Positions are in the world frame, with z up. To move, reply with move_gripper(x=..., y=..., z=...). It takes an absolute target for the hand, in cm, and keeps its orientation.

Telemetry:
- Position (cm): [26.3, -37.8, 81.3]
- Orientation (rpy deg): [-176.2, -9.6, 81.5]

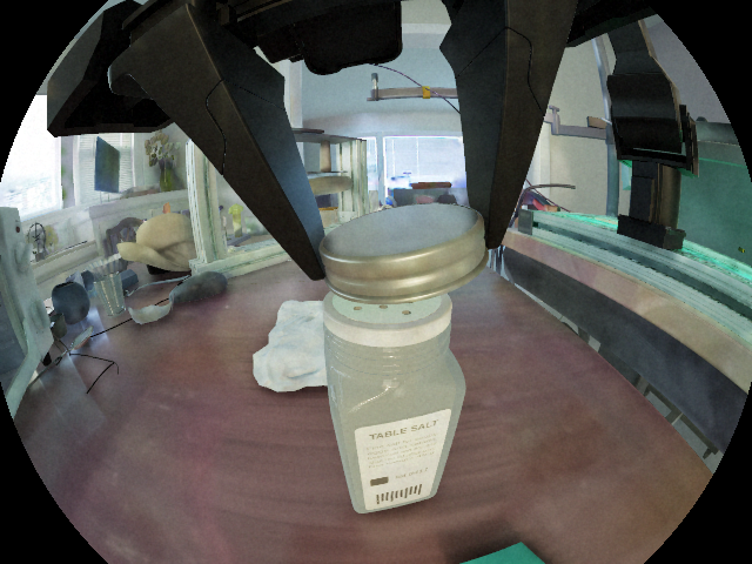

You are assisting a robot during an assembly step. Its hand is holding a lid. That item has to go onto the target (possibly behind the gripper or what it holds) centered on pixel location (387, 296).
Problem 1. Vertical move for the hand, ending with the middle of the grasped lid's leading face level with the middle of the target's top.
move_gripper(x=26.3, y=-37.8, z=80.1)
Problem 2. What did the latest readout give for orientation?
[-176.2, -9.6, 81.5]
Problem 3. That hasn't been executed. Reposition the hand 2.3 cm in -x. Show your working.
Now at [26.3, -37.8, 81.3]
Move by [-2.3, 0.0, 0.0]
x: 26.3 - 2.3 = 24.0
y: -37.8 + 0.0 = -37.8
z: 81.3 + 0.0 = 81.3
So: move_gripper(x=24.0, y=-37.8, z=81.3)
